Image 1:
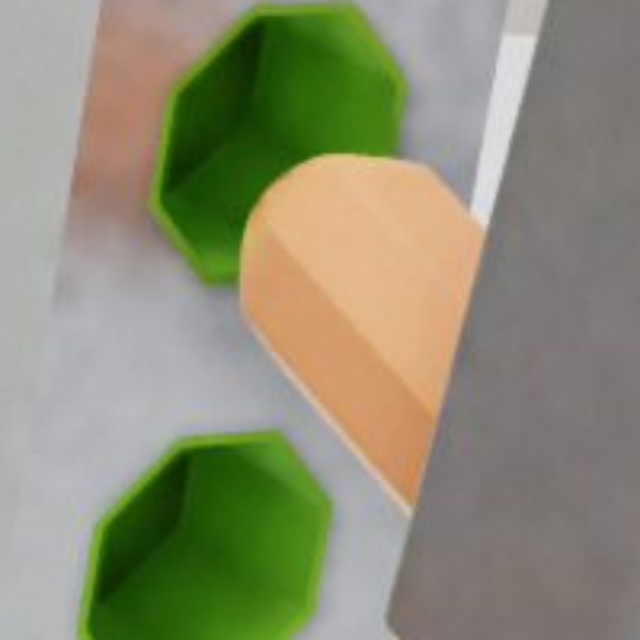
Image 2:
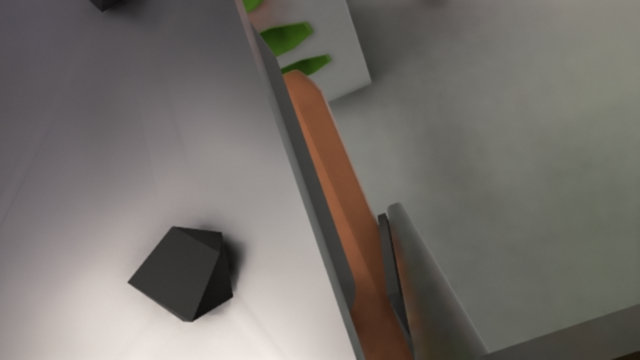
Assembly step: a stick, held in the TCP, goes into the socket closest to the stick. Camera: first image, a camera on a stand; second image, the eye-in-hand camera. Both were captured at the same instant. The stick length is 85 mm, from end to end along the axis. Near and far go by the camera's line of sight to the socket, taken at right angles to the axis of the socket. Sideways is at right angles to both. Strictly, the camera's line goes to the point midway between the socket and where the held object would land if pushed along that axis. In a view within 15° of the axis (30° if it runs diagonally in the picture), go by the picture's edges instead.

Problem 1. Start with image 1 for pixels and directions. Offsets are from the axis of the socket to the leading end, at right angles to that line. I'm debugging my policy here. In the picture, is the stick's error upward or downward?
Downward

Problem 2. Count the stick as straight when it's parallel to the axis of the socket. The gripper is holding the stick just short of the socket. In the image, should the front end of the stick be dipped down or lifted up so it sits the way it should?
down

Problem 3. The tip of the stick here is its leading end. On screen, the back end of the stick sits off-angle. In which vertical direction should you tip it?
Up

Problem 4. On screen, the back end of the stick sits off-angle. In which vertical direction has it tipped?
Down
